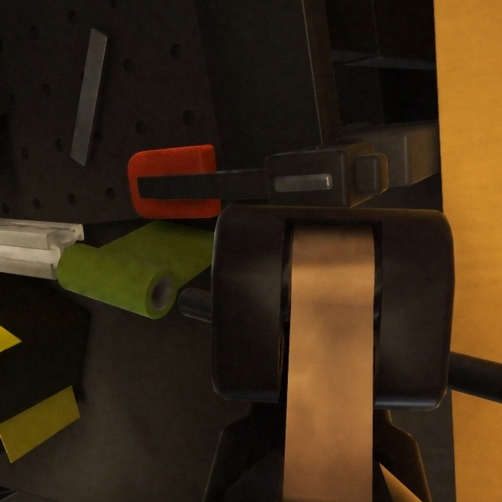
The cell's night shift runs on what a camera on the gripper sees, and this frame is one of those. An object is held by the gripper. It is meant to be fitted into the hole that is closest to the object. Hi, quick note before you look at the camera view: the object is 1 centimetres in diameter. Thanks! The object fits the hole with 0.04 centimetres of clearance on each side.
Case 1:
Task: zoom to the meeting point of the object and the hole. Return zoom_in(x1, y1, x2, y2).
zoom_in(150, 250, 250, 350)
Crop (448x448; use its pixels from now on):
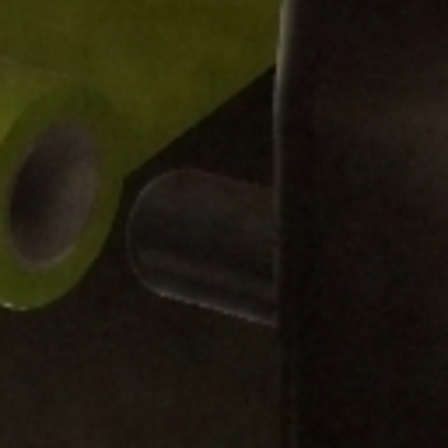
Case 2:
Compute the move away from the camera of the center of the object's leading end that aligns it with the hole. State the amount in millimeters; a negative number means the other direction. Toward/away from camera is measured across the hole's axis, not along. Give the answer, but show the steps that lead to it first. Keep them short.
Leading end at (151, 224), hole at (54, 195)
Gap along the axis ≈ 8.3 mm
Pushed straight in, it lands at (68, 198)
Its miss has a component of 14.8 px away from the camera
Scale that way ≈ 7.19 px/mm
Offset = 14.8 / 7.19 = 2.1 mm
Final answer: -2.1
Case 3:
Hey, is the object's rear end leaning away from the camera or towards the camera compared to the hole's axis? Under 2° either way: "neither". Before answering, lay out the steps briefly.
If it were straight, the object would be seen about 57° from end-on
It's seen about 53° from end-on
Its rear end leans 57 - 53 = 4° towards the camera, so its leading end points away from the camera
Final answer: towards
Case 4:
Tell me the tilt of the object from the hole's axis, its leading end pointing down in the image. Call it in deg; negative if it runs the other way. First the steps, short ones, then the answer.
Leading end at (151, 224)
10 mm back along its center line: (252, 251)
If it were straight, that would be at (256, 257)
The difference has a component of 4.7 px up in the image
At about 13.19 px/mm, that's 4.7 / 13.19 = 0.4 mm
Its rear end leans asin(0.4 / 10) = 2° that way, so its leading end points down in the image
Final answer: +2
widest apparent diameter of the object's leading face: 117 px
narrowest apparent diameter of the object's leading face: 70 px
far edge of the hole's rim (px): (90, 207)
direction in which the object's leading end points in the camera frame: [-0.83, -0.16, 0.53]
